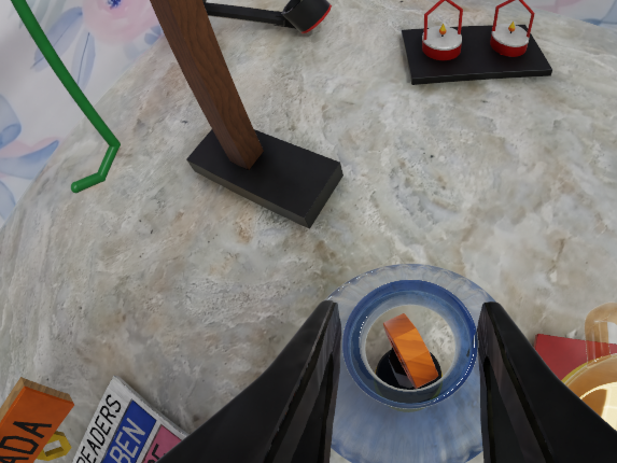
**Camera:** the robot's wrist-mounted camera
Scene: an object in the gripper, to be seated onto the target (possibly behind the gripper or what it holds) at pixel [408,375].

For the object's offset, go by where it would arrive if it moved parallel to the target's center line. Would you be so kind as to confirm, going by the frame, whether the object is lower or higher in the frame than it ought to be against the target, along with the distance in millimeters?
Higher, 2 mm
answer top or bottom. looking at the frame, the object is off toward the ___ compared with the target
top
